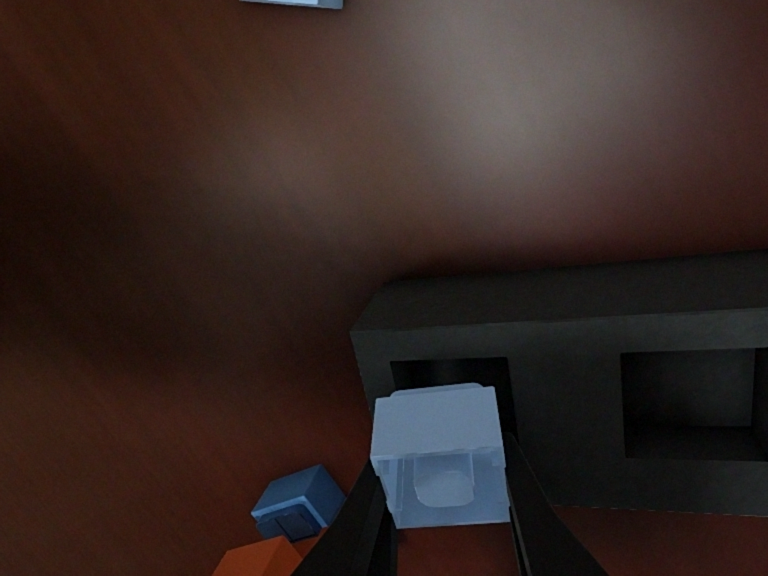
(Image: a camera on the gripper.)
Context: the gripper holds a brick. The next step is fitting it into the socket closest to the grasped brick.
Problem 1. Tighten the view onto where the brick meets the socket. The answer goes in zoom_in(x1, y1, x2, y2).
zoom_in(280, 280, 540, 540)
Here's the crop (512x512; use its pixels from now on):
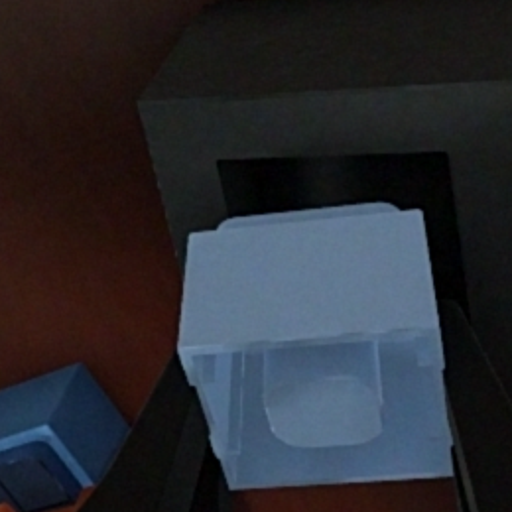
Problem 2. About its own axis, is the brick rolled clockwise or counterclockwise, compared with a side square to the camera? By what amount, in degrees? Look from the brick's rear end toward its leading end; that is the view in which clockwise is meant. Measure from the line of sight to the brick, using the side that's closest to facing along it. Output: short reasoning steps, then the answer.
Across its leading end, its midline runs from (230,278) to (409,261)
Square to the camera, that would run from (229,271) to (410,269)
So it's rolled about 7° counterclockwise
So: Counterclockwise, 7°
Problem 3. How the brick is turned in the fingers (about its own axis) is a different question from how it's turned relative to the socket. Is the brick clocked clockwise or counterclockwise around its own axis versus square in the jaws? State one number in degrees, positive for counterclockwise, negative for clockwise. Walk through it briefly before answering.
Across its leading end, its midline runs from (230,278) to (409,261)
Square in the fingers, that would run from (230,277) to (410,262)
So it's rolled about 1° counterclockwise
So: 1
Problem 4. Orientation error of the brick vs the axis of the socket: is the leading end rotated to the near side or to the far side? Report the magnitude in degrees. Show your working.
If it were straight, the brick would be seen about 39° from end-on
It's seen about 49° from end-on
Its rear end leans 49 - 39 = 10° to the far side, so its leading end points to the near side
So: Near side, 10°
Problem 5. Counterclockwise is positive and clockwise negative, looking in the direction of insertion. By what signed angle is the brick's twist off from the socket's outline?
-2°
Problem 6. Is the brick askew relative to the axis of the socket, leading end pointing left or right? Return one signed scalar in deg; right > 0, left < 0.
-13
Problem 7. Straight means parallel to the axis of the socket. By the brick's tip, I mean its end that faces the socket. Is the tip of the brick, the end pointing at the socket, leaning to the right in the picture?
No
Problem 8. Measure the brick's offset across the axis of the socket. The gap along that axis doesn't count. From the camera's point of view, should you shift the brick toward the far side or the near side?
The near side
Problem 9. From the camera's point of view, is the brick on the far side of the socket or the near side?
The far side
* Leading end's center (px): (319,270)
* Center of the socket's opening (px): (345,253)
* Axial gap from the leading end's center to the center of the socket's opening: 4.6 mm
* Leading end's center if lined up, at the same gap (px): (340,272)
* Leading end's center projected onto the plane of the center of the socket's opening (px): (324,251)
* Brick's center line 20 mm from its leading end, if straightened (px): (292,365)
